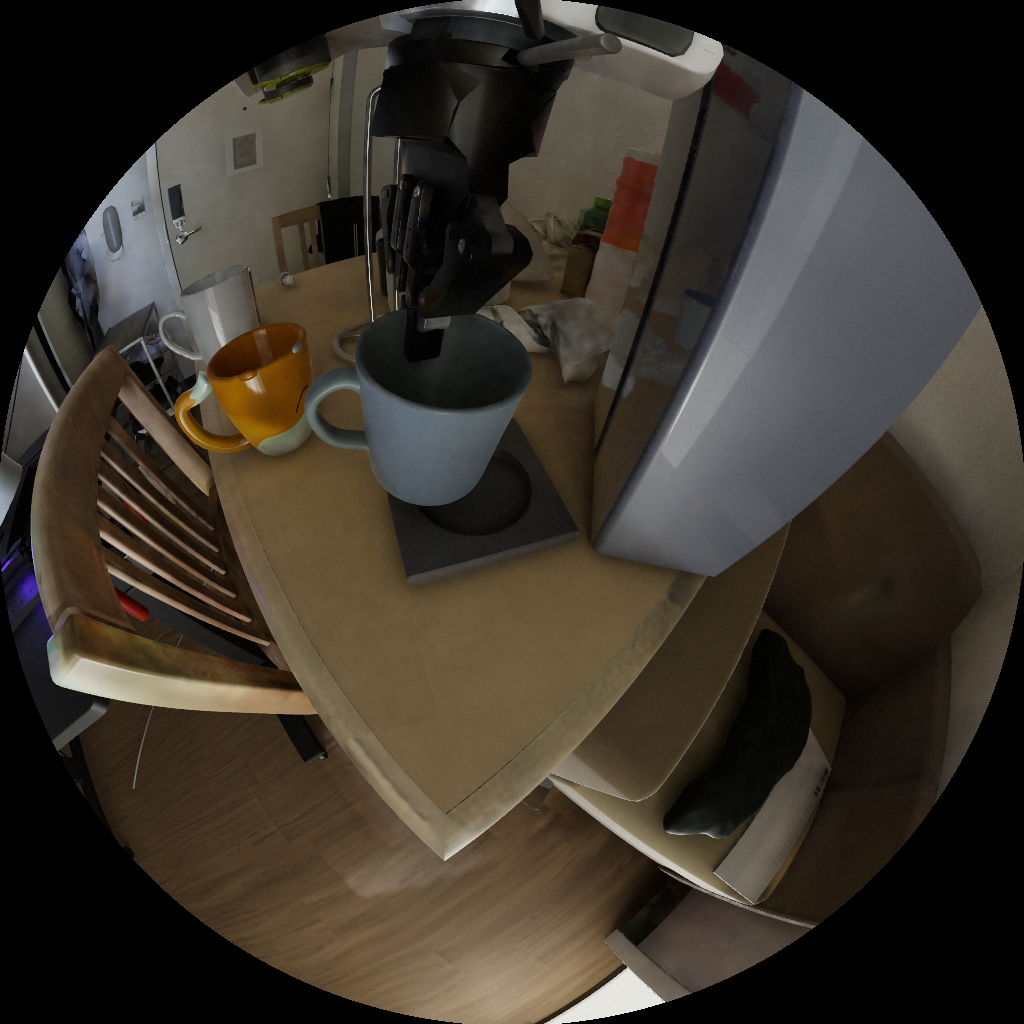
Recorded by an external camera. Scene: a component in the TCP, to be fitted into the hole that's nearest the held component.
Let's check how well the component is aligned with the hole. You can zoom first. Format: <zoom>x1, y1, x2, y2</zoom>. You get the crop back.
<zoom>280, 300, 620, 640</zoom>
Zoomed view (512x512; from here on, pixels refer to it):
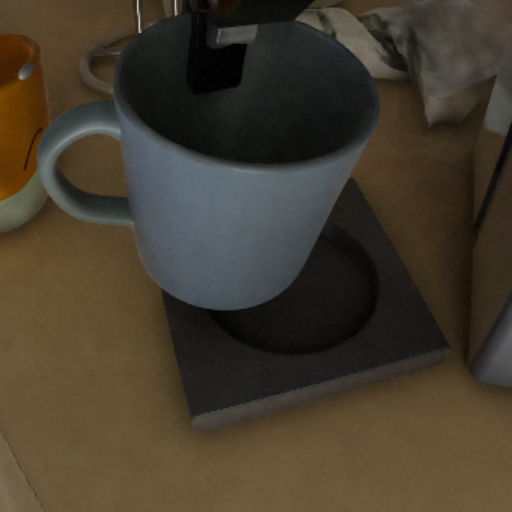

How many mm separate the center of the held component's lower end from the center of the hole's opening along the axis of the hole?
20 mm

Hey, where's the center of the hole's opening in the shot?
(290, 276)

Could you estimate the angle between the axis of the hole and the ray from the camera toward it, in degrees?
39.7°

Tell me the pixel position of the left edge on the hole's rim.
(199, 277)

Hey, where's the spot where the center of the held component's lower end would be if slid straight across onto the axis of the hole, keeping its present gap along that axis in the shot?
(292, 247)

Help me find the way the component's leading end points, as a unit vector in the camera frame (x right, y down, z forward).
[-0.28, 0.47, 0.84]

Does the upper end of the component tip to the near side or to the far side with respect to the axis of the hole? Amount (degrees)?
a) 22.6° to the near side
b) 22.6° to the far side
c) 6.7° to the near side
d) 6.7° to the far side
c

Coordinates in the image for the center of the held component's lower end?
(222, 234)

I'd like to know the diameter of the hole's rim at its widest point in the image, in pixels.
180 px

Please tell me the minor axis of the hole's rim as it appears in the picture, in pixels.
140 px

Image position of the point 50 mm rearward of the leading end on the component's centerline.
(235, 155)

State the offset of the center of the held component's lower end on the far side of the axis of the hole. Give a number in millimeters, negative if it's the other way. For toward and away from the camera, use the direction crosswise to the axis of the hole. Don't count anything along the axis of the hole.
8

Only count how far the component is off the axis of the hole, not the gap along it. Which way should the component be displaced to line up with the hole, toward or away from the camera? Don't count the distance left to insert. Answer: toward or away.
toward

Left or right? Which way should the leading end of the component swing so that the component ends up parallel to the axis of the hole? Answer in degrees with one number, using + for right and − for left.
8.0

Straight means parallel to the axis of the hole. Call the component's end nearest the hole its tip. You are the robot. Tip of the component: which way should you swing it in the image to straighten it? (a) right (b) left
a

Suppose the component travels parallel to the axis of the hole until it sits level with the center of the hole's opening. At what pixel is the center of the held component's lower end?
(223, 264)

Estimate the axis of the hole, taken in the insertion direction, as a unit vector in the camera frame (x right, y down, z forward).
[-0.14, 0.57, 0.81]
